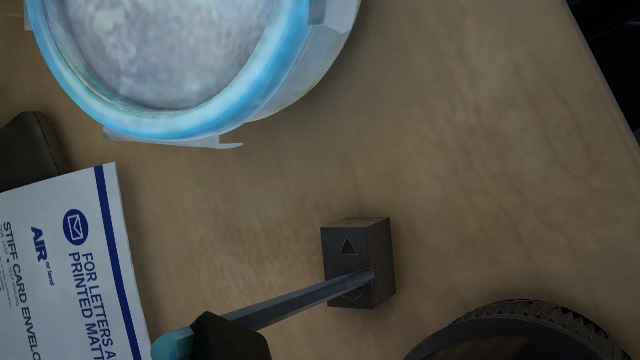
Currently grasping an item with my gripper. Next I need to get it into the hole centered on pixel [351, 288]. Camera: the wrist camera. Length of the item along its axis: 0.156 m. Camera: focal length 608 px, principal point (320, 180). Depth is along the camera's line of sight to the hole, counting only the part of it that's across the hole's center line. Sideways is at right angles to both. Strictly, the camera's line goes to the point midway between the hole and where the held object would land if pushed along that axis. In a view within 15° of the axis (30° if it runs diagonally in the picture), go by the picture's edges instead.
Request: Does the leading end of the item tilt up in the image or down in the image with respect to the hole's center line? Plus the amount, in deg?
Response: 3° down

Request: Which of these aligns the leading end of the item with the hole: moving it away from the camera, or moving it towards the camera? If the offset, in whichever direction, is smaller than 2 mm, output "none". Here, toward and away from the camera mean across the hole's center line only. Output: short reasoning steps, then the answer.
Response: Leading end at (368, 275), hole at (351, 288)
Gap along the axis ≈ 1.0 mm
Pushed straight in, it lands at (369, 274)
Its miss has a component of 22.3 px towards the camera
Scale that way ≈ 1.87 px/mm
Offset = 22.3 / 1.87 = 11.9 mm
Answer: Away

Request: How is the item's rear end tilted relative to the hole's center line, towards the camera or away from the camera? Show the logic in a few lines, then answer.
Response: If it were straight, the item would be seen about 29° from end-on
It's seen about 18° from end-on
Its rear end leans 29 - 18 = 11° towards the camera, so its leading end points away from the camera
Answer: Towards

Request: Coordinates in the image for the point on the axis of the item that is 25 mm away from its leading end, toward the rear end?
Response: (350, 281)

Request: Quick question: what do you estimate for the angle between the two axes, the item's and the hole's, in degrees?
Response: 12
